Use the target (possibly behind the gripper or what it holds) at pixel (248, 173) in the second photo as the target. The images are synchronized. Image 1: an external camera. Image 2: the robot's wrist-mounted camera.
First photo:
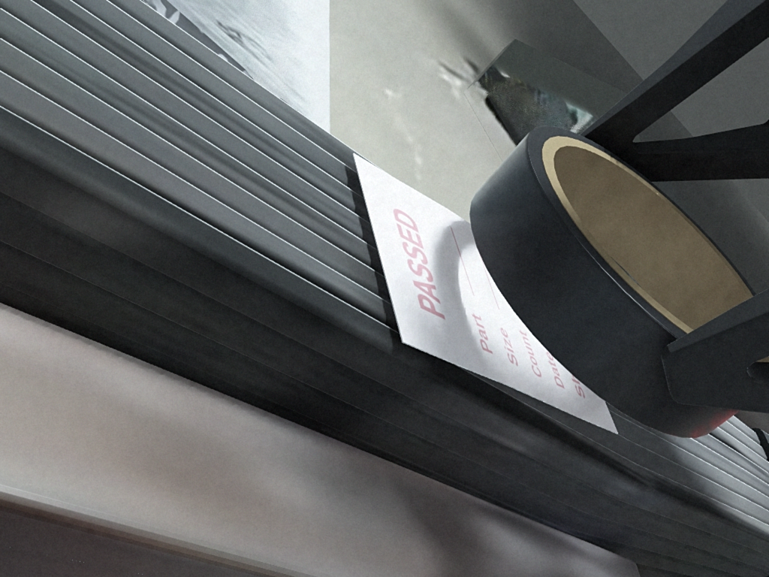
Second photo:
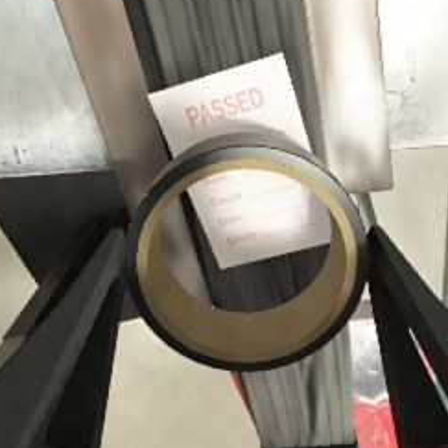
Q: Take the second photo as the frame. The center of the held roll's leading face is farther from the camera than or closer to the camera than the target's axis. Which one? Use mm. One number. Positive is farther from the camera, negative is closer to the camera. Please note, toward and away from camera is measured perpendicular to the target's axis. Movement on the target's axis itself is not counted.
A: 17.7
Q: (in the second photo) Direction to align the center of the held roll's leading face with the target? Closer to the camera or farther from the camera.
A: closer
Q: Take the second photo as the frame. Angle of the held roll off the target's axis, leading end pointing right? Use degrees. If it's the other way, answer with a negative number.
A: -2
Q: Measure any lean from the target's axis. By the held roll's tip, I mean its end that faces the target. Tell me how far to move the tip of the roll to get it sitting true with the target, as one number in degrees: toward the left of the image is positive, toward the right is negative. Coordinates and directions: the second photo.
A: -2°
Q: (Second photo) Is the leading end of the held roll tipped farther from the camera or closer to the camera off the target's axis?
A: farther
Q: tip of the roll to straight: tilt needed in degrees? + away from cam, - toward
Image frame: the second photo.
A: -11°
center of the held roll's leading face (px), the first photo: (596, 301)
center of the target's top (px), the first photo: (495, 300)
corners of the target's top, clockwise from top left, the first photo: (355, 149), (555, 273), (620, 433), (403, 341)
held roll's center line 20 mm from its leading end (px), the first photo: (652, 249)
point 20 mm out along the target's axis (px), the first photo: (558, 258)
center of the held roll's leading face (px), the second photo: (245, 235)
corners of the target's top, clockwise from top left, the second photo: (146, 94), (283, 52), (338, 242), (220, 270)
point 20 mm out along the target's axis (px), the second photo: (247, 198)
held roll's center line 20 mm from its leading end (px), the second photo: (247, 261)
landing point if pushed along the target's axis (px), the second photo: (247, 209)
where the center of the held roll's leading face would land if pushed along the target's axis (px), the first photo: (538, 337)
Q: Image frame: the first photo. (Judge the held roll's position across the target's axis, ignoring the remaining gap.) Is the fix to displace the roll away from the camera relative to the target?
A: No
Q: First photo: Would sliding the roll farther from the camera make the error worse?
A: Yes
